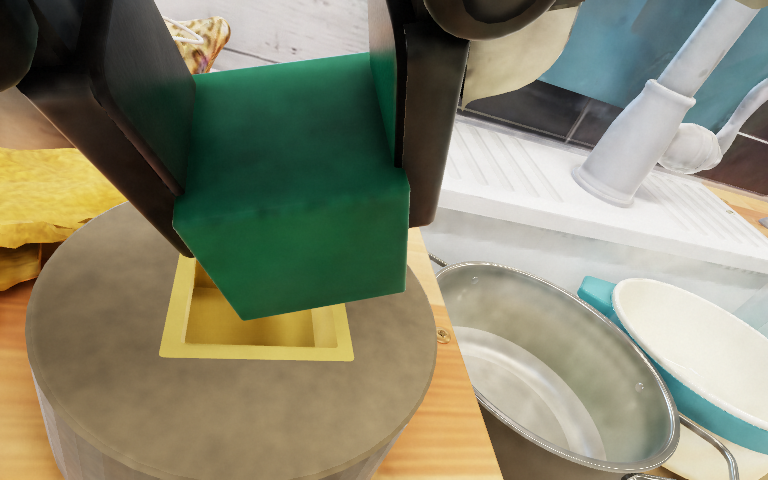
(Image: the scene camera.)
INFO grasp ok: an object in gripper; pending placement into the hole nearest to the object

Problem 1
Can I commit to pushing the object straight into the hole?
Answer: Not yet. Swing the object's top 18 degrees to the right and 21 degrees further from the camera, pivoting on its bottom. Move the object 7.9 mm to the left and 6.5 mm further from the camera. Then guide it straight in.
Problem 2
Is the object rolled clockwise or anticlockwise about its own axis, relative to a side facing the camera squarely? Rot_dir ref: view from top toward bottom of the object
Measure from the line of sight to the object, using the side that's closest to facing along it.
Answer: clockwise
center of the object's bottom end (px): (316, 239)
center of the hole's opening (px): (264, 289)
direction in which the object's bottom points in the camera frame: [0.02, 0.54, 0.84]
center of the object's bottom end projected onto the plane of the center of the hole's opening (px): (293, 318)
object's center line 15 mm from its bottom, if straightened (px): (336, 174)
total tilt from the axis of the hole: 27 degrees
